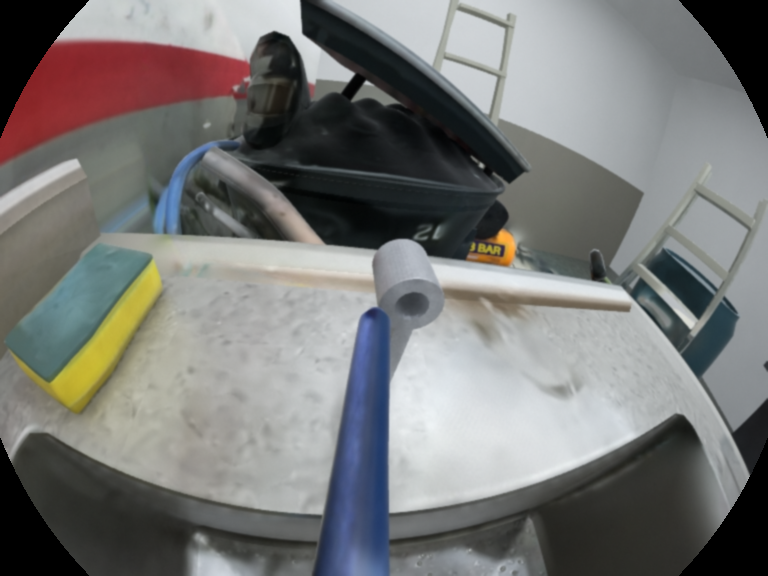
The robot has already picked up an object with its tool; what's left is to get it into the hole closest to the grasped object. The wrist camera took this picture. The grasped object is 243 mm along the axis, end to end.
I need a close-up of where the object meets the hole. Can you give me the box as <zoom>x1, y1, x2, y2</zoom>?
<zoom>290, 230, 500, 440</zoom>
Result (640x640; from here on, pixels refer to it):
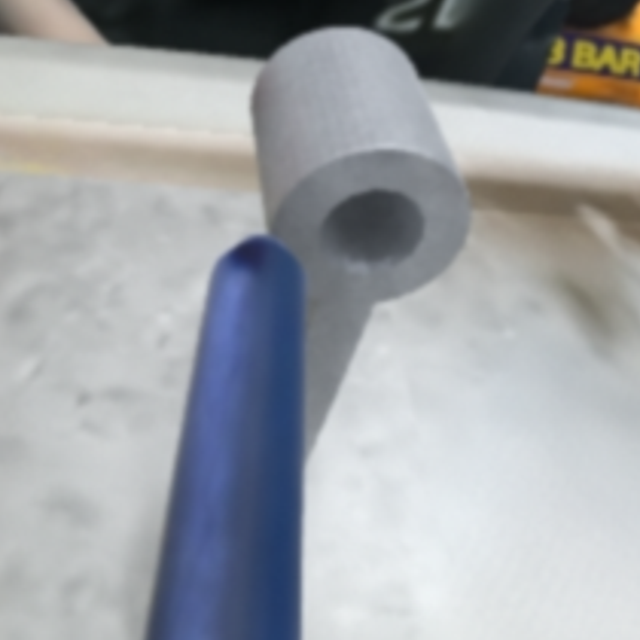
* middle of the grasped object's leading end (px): [261, 252]
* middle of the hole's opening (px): [372, 233]
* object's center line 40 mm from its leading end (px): [230, 590]
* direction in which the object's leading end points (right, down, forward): [0.04, -0.56, 0.83]
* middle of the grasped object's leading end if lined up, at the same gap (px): [378, 254]
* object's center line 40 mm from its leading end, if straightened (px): [306, 600]

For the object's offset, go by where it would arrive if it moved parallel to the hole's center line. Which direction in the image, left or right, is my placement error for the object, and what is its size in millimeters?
Left, 12 mm

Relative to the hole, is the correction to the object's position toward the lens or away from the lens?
Away from the lens

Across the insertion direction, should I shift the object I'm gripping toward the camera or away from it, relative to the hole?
I should shift it away from the camera.

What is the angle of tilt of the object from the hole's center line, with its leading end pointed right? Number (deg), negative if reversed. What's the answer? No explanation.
8

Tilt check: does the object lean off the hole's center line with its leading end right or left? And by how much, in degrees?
right, 8°
